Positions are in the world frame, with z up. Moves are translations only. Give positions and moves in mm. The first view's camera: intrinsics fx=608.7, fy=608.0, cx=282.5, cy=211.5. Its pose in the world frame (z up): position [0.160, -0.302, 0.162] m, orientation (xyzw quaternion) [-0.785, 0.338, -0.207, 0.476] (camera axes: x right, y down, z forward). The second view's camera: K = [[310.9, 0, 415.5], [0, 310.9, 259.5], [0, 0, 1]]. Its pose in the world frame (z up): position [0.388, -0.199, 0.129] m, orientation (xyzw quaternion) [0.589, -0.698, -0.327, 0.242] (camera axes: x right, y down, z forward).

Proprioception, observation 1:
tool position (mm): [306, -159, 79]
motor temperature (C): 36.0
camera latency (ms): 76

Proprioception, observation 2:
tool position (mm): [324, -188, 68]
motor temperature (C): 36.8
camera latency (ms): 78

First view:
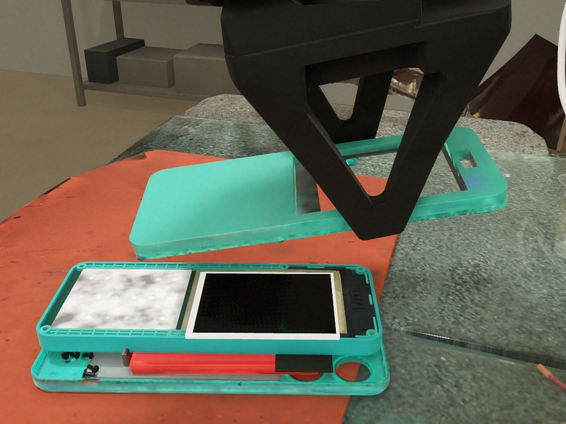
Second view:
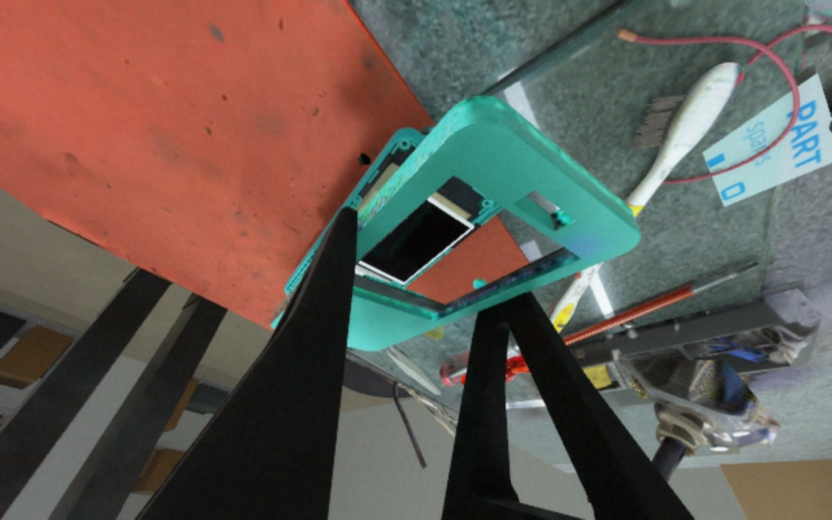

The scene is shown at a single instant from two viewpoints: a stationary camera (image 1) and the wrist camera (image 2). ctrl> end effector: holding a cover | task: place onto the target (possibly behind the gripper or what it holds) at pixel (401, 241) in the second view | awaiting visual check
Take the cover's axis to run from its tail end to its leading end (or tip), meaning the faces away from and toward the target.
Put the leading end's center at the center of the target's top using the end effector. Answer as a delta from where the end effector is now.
[-19, 5, -37]

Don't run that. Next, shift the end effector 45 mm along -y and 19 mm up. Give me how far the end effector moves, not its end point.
[0, -45, 19]

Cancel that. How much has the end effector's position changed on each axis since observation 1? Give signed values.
[18, -29, -11]
